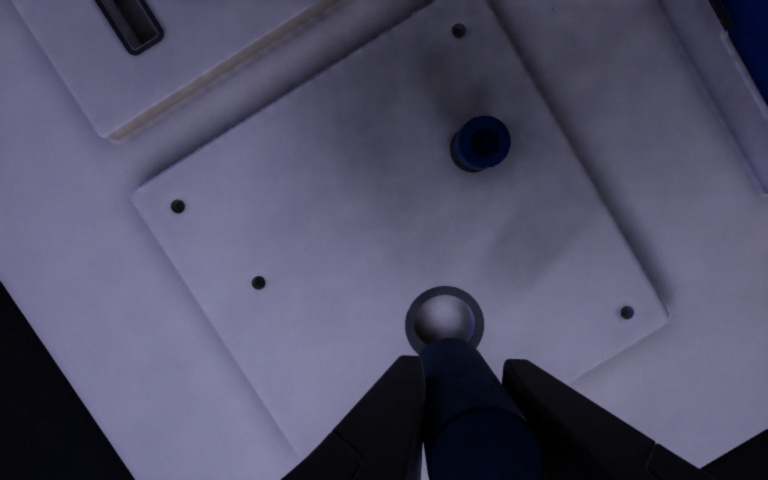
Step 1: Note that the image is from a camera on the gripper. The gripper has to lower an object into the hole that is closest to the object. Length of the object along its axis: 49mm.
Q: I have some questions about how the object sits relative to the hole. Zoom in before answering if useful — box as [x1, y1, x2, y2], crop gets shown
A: [280, 190, 570, 480]
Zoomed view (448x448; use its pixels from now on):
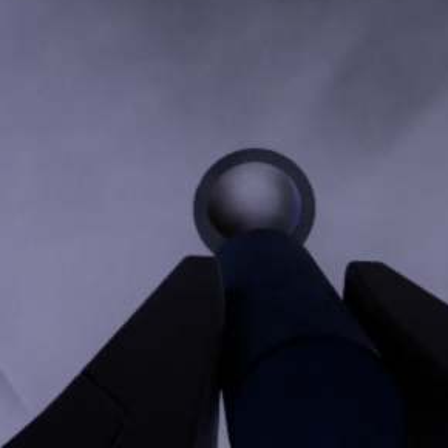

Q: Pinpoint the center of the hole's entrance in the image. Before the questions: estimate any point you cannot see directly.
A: (254, 209)

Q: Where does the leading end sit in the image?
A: (262, 283)

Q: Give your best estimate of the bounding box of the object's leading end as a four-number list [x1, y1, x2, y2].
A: [206, 227, 318, 338]

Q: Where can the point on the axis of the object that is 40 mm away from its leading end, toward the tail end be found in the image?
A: (303, 387)

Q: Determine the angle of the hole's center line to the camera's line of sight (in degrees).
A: 14°

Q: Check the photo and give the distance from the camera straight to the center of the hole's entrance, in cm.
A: 16.2 cm

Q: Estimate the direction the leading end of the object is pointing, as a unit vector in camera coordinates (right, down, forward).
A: [0.01, -0.02, 1.00]

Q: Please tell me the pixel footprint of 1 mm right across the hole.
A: 5.5

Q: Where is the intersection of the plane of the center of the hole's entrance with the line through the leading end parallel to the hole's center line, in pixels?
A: (239, 228)

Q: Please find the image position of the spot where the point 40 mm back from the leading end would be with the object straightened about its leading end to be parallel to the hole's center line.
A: (313, 407)

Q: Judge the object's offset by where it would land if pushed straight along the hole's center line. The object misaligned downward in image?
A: Yes

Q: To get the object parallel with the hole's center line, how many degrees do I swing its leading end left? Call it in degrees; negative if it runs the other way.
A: +1

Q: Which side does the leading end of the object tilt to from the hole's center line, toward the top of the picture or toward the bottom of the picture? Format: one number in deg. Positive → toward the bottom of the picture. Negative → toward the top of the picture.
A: +3

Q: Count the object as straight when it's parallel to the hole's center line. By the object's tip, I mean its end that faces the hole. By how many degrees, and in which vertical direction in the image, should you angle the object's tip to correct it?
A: 3° up
